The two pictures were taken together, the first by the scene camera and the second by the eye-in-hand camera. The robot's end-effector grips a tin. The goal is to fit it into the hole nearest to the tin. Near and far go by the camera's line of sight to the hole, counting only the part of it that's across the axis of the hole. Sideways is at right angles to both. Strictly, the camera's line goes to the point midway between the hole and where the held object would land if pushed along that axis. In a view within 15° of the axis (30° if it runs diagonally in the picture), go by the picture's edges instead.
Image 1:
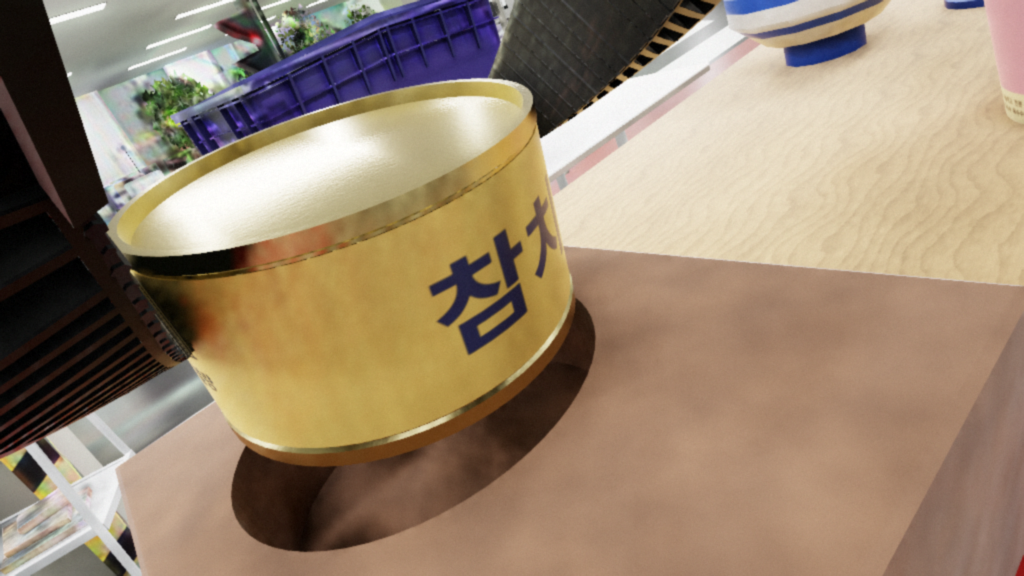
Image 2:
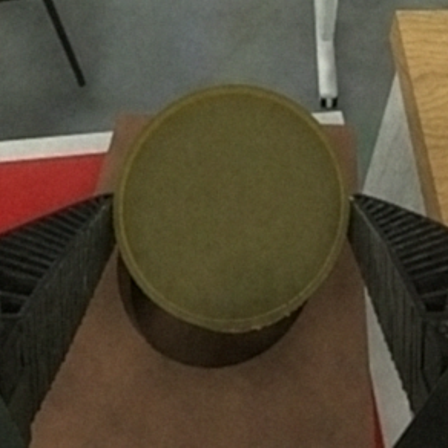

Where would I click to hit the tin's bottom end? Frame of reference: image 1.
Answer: (401, 326)
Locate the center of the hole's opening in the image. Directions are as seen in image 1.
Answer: (412, 385)
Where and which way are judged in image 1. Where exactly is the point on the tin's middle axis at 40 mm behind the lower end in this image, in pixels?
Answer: (328, 147)
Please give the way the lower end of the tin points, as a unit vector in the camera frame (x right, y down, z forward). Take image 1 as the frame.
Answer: [0.23, 0.83, 0.51]
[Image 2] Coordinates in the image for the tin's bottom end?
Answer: (236, 217)
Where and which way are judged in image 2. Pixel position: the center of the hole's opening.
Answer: (216, 248)
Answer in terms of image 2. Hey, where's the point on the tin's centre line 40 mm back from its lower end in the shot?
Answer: (231, 190)
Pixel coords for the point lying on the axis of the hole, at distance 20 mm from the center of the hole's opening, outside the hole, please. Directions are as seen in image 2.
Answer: (211, 229)
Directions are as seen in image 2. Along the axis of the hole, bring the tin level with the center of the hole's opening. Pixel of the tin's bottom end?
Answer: (237, 224)
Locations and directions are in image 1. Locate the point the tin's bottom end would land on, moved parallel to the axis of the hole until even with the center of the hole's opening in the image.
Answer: (416, 354)
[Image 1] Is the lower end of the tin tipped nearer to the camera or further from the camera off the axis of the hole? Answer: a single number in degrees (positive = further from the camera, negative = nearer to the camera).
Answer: 8.1
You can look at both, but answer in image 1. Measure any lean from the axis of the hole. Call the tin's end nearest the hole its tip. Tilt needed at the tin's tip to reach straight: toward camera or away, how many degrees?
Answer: Toward, 8.1°
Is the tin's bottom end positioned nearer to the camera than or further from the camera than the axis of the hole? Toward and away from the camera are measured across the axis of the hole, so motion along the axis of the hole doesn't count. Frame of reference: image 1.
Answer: further
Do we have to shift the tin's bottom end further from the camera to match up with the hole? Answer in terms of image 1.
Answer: no
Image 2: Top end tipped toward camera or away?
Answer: toward
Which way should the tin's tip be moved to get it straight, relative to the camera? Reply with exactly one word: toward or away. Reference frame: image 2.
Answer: toward
